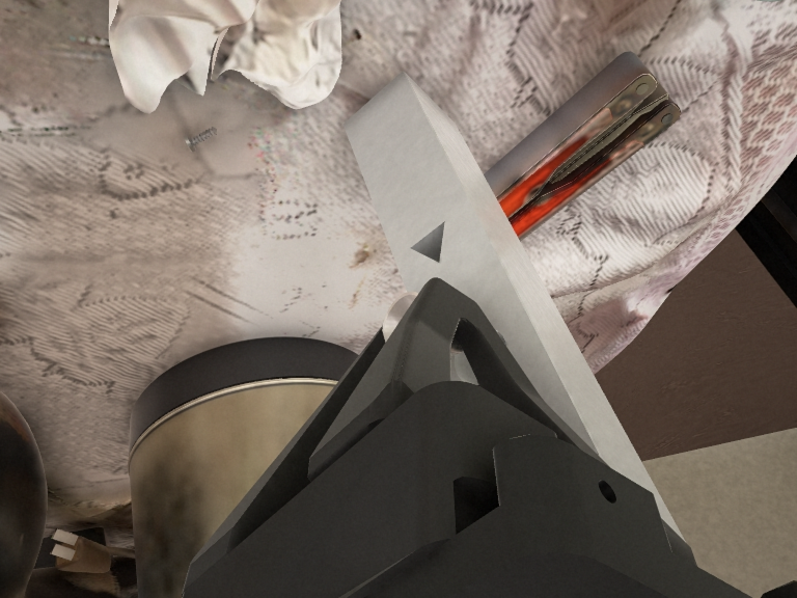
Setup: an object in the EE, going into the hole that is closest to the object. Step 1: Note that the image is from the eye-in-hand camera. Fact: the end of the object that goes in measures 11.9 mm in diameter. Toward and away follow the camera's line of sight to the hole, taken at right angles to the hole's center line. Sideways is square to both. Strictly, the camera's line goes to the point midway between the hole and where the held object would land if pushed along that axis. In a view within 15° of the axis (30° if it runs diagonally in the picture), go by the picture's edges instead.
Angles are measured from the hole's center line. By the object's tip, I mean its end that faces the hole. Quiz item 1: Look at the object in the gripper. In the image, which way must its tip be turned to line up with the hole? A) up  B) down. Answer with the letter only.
B
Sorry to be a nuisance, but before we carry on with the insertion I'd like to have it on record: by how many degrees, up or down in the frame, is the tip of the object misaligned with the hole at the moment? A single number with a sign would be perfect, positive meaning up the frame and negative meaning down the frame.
+7°
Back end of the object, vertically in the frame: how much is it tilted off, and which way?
7°, down
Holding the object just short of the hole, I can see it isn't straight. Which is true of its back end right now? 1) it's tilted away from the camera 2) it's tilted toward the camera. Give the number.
1
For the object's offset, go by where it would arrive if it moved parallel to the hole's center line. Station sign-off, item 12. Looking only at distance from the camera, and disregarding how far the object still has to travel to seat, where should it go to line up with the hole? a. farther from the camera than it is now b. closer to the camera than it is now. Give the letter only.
a
